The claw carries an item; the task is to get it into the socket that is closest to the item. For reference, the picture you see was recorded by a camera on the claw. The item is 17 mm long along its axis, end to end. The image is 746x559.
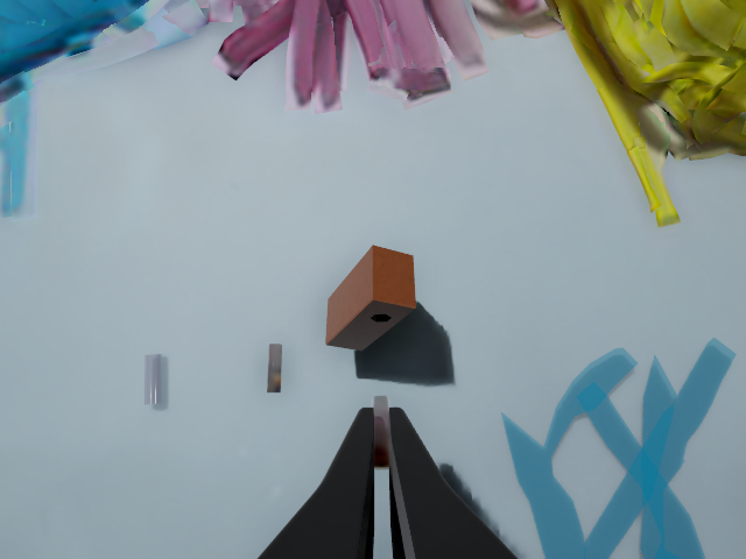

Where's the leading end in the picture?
[380, 399]
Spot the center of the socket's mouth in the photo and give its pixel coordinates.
[381, 318]
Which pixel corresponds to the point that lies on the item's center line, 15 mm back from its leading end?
[381, 458]
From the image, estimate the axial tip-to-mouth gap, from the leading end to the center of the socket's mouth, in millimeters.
19.5 mm
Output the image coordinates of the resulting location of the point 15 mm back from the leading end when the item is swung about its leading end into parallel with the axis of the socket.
[381, 461]
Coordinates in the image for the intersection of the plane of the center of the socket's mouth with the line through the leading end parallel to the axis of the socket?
[380, 329]
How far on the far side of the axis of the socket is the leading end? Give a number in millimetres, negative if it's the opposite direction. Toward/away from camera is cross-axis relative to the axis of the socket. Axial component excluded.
+7.9
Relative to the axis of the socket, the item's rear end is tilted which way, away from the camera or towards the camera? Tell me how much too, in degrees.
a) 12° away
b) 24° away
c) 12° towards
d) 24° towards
c
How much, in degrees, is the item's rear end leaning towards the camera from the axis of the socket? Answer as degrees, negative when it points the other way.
+12
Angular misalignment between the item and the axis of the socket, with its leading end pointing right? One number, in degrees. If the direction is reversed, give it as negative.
0
